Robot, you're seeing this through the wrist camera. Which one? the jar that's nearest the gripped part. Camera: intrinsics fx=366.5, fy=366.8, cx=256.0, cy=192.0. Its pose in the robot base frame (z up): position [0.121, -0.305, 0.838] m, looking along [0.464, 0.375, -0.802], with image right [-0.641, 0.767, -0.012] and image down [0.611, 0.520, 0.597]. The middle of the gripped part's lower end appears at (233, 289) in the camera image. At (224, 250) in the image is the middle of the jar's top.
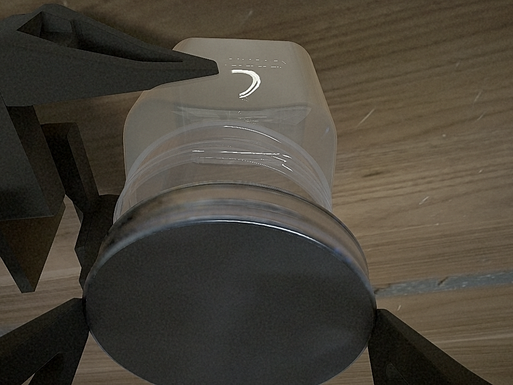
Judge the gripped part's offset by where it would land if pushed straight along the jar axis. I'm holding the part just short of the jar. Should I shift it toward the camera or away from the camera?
I should shift it toward the camera.
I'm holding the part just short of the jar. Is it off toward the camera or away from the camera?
It's off away from the camera.
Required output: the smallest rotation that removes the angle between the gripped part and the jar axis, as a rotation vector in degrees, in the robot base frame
[-1, 1, 0]
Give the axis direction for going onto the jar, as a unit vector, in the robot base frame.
[0.00, 0.00, -1.00]
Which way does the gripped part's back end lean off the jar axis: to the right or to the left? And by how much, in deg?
left, 0.6°
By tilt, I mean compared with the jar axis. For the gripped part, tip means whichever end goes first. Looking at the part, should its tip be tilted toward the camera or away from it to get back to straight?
toward
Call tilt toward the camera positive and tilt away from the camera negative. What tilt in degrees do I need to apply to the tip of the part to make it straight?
+1.6°
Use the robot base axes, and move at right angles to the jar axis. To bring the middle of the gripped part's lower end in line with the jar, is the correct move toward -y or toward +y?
-y
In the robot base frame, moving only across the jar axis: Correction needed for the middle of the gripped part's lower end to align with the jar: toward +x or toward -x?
+x
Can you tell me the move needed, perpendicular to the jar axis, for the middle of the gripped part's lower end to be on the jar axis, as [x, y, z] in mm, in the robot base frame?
[1.4, -4.2, 0.0]
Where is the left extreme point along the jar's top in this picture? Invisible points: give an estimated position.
(112, 240)
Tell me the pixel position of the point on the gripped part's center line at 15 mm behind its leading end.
(229, 330)
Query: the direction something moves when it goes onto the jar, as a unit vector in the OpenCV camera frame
[0.01, -0.60, 0.80]
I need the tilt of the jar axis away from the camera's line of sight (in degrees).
45.9°
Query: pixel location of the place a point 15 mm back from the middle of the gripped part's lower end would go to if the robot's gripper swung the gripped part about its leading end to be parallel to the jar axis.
(230, 331)
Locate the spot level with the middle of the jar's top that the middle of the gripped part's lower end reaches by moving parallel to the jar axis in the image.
(236, 253)
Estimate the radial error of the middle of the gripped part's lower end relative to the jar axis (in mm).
4.4 mm
